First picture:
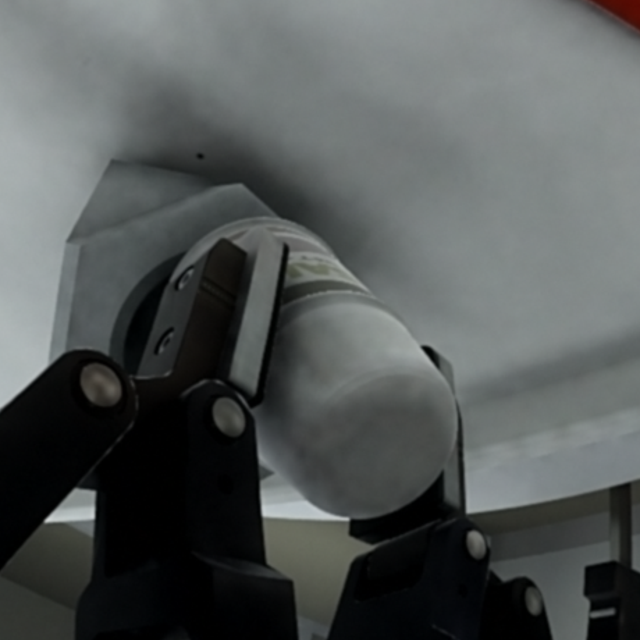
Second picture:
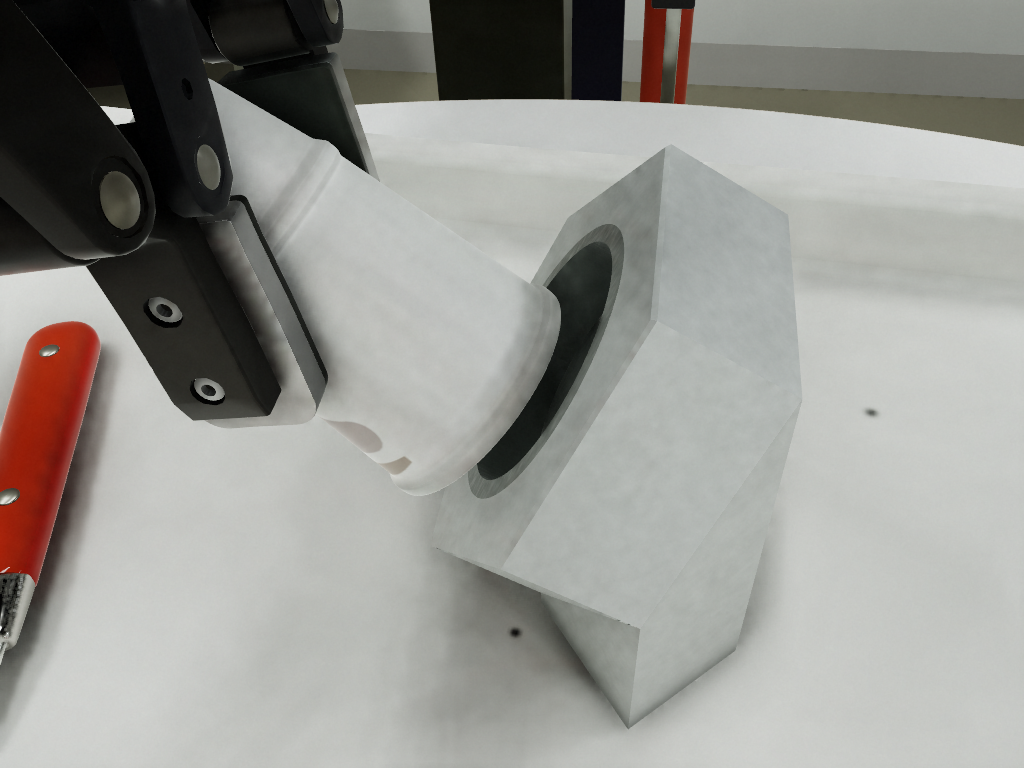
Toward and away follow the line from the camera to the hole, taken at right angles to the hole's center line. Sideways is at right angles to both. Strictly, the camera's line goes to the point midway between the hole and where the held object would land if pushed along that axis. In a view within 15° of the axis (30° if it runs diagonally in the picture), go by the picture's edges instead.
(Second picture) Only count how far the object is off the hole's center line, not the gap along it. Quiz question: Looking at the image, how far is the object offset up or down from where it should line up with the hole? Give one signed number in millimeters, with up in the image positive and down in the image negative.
-10.1 mm
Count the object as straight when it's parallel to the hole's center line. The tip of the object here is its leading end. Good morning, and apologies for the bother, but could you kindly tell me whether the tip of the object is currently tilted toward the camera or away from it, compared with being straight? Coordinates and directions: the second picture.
Away
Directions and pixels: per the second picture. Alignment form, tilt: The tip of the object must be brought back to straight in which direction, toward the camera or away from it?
The tip must be brought back 8° toward the camera.
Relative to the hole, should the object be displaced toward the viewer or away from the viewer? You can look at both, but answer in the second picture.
Toward the viewer
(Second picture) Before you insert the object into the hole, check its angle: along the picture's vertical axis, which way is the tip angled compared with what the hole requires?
Down
